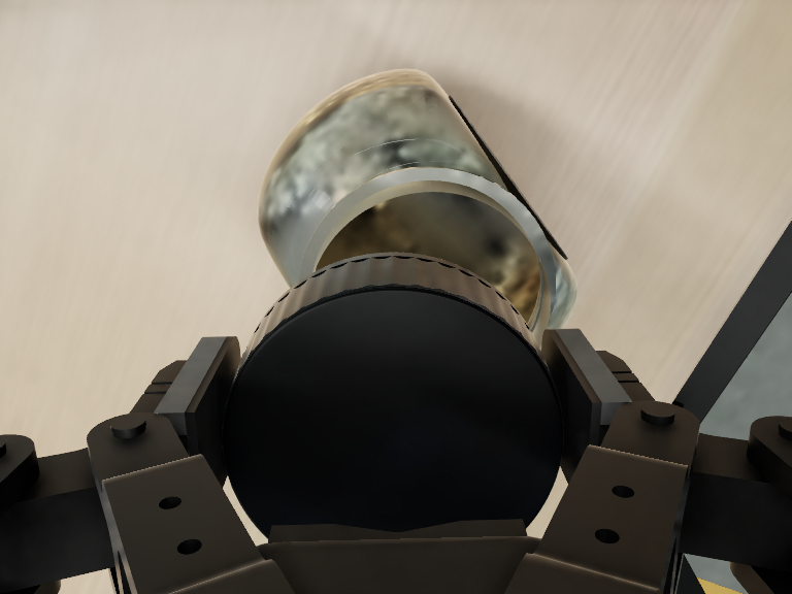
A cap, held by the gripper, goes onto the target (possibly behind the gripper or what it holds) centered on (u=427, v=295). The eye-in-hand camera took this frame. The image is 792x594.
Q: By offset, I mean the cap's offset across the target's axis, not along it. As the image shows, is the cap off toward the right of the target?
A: No

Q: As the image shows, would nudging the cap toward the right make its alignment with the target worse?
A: No

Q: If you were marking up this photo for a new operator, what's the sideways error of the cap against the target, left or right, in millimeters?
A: Left, 10 mm

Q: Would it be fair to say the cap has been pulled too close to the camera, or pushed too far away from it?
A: pushed

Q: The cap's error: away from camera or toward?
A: Away from the camera.

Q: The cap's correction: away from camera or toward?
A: Toward the camera.

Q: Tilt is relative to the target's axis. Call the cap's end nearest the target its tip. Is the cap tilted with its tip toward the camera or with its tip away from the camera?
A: It's tilted 4° with its tip away from the camera.
